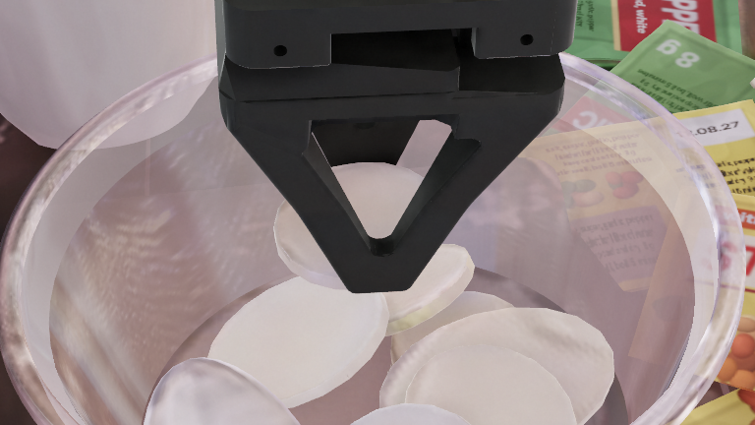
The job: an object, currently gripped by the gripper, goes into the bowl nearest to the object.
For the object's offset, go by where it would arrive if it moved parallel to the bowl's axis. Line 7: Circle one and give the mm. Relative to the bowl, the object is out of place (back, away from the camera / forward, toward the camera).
Forward, toward the camera, 0.8 mm

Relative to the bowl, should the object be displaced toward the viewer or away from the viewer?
Away from the viewer

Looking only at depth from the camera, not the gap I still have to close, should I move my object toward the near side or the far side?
Toward the far side.

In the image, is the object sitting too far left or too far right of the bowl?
Left

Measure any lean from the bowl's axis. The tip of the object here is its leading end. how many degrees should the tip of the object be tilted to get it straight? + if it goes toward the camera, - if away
+3°

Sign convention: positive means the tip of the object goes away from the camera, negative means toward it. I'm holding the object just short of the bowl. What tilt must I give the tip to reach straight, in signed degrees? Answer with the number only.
-3
